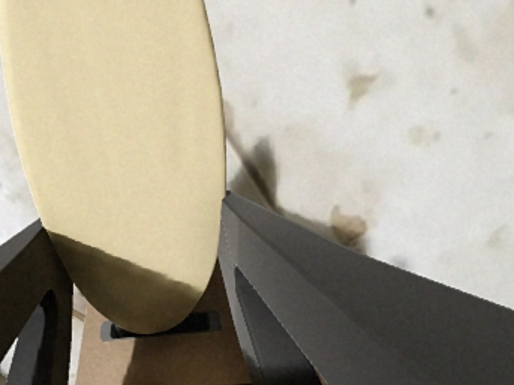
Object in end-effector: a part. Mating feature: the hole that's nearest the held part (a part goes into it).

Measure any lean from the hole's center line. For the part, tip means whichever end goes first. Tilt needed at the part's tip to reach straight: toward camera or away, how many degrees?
Toward, 7°
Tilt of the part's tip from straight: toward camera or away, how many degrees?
Away, 7°
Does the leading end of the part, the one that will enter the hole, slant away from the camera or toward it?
away
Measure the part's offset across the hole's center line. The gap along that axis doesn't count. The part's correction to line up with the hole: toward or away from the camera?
Away
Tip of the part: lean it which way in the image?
Right
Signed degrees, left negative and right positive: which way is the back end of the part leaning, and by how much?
+4°
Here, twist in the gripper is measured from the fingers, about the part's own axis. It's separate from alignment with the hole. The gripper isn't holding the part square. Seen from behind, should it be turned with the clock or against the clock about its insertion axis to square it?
It should be turned with the clock.
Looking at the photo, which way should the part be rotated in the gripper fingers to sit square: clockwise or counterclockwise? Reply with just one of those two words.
clockwise
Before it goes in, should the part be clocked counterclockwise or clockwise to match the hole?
clockwise
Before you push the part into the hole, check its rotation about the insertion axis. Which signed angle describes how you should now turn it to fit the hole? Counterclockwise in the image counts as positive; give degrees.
-9°
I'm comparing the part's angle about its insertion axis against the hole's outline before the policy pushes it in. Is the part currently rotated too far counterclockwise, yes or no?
Yes.
